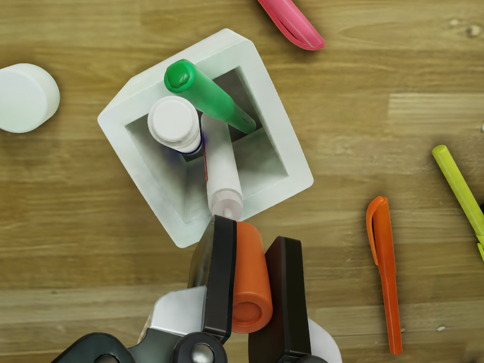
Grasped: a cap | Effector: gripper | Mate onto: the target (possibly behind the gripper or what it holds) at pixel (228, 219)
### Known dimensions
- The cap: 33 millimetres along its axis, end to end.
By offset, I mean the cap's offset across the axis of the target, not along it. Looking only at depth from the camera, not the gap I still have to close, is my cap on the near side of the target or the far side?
It's on the near side.
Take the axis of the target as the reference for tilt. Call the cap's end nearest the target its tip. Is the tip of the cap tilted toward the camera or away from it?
toward
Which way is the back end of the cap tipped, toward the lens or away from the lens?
Away from the lens
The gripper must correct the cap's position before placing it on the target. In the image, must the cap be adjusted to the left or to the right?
To the left
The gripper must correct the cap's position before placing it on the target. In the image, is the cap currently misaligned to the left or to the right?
To the right
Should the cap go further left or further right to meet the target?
left
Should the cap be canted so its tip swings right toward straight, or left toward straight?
Left
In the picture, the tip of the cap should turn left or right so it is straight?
left
